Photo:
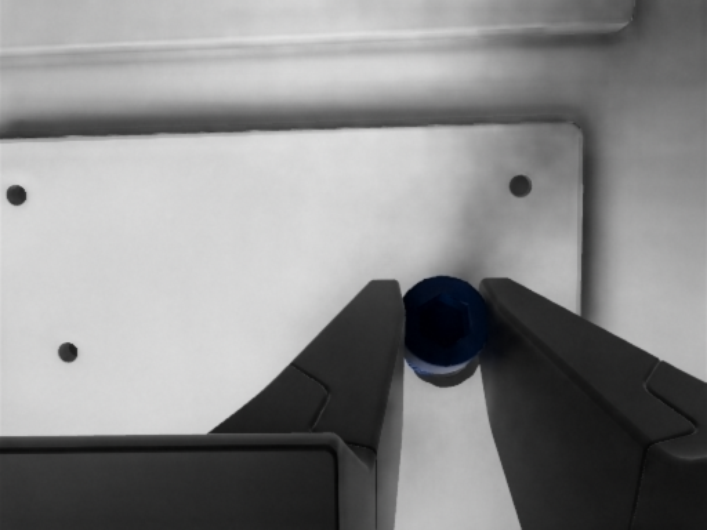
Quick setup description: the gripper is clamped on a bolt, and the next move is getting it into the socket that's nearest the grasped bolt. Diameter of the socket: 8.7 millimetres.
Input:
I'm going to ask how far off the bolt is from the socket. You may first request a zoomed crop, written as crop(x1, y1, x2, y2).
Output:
crop(310, 250, 550, 490)
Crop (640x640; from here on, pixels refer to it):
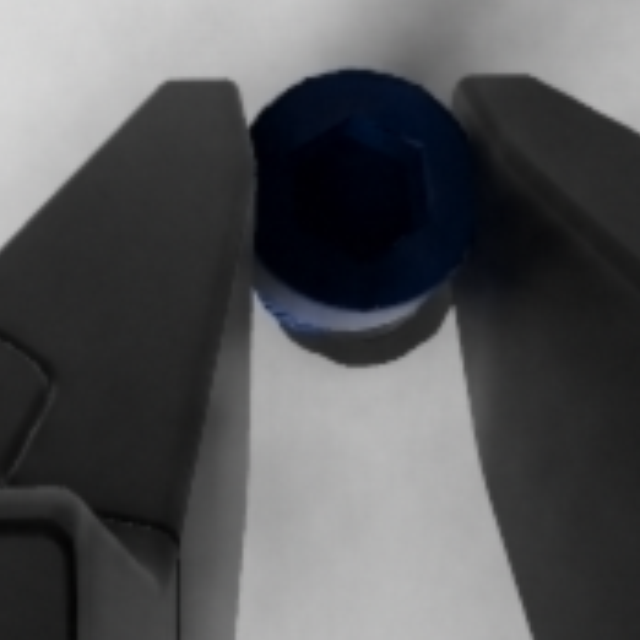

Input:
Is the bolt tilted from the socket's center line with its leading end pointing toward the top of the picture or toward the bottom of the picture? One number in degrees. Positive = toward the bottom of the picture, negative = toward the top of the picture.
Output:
22

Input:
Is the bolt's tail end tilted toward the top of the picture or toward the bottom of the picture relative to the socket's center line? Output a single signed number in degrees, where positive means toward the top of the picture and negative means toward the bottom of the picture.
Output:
22

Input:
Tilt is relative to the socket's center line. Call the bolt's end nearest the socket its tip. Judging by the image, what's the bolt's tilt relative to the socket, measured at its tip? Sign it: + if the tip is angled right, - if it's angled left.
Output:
-5°

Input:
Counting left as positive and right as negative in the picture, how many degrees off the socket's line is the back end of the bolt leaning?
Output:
-5°

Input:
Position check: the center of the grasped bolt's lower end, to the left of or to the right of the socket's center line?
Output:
Left

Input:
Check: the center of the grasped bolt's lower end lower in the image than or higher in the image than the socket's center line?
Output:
Higher

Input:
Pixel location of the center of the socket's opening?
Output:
(358,277)

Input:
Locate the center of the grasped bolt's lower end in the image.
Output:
(311,268)

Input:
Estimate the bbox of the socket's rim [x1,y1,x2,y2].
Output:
[291, 211, 425, 341]

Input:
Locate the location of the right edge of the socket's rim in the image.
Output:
(426,279)

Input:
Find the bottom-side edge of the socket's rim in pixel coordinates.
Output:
(357,342)

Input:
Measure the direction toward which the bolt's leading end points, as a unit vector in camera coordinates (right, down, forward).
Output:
[0.01, 0.26, 0.97]

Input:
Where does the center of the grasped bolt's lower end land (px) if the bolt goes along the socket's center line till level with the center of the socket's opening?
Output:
(311,255)

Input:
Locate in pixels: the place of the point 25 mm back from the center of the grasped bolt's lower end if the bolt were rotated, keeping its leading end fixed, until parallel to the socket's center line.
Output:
(303,383)

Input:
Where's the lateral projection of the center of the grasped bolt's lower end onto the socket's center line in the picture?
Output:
(358,290)
